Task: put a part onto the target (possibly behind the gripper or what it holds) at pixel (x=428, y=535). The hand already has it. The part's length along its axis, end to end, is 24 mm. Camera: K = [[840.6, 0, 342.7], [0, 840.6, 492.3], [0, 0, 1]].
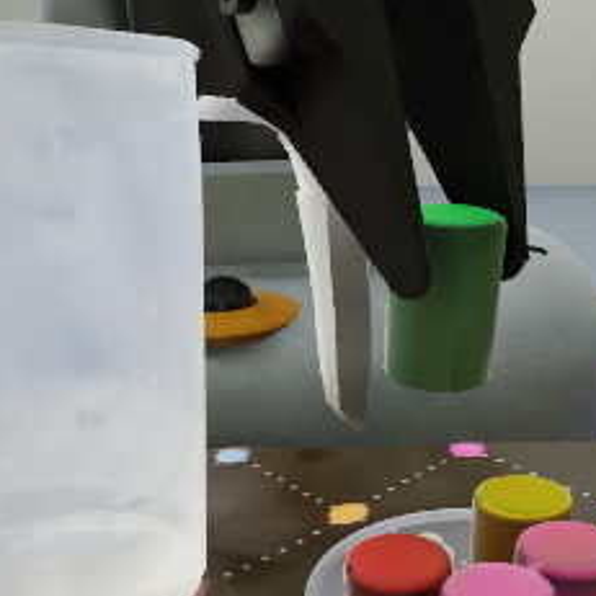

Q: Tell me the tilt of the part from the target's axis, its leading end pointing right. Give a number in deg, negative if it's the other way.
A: -3

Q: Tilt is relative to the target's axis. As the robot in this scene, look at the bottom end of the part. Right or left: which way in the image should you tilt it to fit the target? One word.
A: right

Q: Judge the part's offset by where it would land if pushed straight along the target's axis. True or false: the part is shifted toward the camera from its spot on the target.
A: True

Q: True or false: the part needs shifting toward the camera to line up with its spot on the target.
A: False

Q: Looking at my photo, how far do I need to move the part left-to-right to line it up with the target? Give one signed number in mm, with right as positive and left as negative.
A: -1.0 mm

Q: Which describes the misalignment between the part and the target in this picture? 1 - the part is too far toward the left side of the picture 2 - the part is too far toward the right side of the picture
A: 2
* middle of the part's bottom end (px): (436, 370)
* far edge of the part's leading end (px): (437, 351)
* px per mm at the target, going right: 5.8
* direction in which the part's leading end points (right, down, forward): [-0.02, 0.86, 0.51]
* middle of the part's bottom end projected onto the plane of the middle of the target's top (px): (434, 540)
